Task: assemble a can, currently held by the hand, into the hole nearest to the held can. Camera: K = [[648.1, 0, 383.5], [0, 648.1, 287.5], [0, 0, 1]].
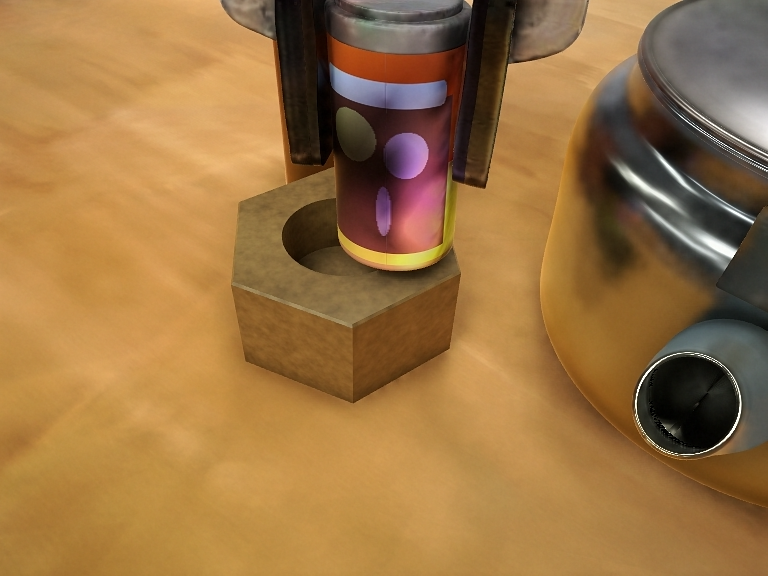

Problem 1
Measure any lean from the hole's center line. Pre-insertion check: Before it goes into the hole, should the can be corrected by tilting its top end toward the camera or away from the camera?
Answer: Its top end should be tilted 5° toward the camera.
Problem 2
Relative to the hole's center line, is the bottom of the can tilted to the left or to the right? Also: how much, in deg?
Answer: 0°
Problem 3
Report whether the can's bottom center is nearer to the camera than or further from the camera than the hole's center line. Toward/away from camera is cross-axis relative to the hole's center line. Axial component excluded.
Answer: nearer
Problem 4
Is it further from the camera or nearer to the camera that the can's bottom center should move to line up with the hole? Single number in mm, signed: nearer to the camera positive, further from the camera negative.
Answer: -4.4
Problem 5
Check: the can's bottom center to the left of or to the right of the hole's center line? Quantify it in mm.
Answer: right, 12.5 mm
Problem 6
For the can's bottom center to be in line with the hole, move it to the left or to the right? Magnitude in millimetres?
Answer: left, 12.5 mm
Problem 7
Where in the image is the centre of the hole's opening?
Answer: (344, 234)
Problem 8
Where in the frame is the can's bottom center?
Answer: (395, 240)
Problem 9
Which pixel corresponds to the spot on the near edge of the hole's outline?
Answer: (341, 277)
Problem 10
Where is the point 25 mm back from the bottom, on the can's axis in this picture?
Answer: (400, 145)
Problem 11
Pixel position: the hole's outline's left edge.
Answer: (281, 233)
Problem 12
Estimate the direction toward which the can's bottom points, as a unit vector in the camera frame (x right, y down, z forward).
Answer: [-0.04, 0.78, 0.63]
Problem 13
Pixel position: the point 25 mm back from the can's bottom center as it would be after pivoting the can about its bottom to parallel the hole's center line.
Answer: (399, 151)
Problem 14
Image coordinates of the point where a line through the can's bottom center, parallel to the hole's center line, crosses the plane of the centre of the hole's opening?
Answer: (394, 246)
